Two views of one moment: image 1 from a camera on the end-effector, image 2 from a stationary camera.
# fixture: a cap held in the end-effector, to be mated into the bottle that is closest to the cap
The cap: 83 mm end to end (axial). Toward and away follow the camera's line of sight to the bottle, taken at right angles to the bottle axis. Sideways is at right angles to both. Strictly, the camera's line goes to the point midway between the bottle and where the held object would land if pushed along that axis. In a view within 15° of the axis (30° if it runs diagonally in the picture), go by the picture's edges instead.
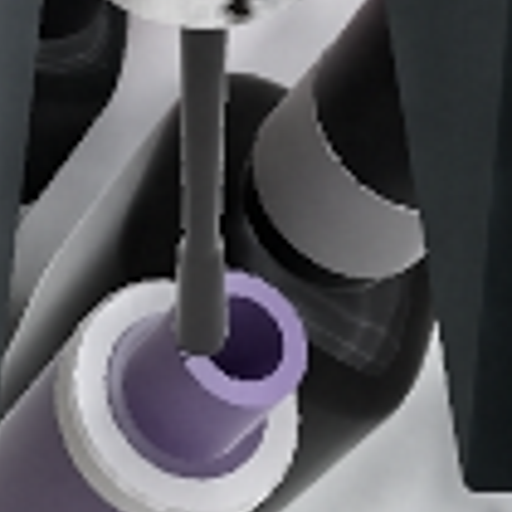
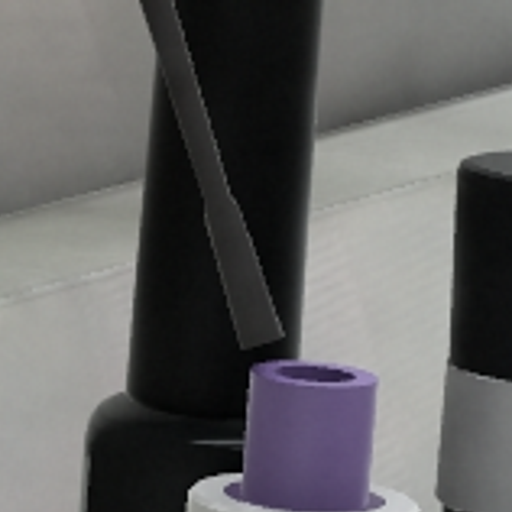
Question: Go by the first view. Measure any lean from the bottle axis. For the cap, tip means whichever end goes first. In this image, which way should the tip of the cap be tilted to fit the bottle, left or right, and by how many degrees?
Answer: Left, 20 degrees
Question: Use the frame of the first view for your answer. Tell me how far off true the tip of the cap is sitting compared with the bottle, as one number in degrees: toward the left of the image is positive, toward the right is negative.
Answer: -20°
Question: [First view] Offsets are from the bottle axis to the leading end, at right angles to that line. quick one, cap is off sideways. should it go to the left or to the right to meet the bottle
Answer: to the right
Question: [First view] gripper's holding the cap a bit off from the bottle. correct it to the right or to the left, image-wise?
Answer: to the right
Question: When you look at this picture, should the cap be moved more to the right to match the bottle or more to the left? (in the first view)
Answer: right
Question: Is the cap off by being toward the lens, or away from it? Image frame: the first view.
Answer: Toward the lens, 4.1 mm.
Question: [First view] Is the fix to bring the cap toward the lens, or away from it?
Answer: Away from the lens, 4.1 mm.
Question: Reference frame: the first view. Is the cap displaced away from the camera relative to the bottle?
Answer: No
